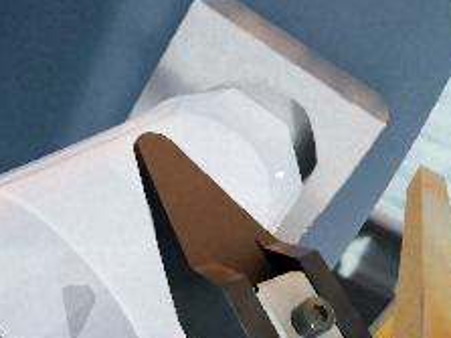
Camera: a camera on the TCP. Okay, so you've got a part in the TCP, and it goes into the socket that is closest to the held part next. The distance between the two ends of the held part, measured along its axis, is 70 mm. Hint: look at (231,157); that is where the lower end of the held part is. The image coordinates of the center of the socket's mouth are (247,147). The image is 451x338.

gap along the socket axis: 30.1 mm
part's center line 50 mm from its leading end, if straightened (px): (141,232)
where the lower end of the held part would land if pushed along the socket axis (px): (262,130)
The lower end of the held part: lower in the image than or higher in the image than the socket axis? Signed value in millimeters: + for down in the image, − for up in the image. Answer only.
-6.0
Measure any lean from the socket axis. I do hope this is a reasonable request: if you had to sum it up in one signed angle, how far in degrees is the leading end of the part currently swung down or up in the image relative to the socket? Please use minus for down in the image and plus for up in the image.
+10°
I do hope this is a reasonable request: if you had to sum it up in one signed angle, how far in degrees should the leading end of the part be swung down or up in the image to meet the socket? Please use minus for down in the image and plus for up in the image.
-10°
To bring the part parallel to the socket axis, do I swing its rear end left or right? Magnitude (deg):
right, 9°
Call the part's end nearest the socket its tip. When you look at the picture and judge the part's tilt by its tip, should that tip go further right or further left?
The tip should go further left.
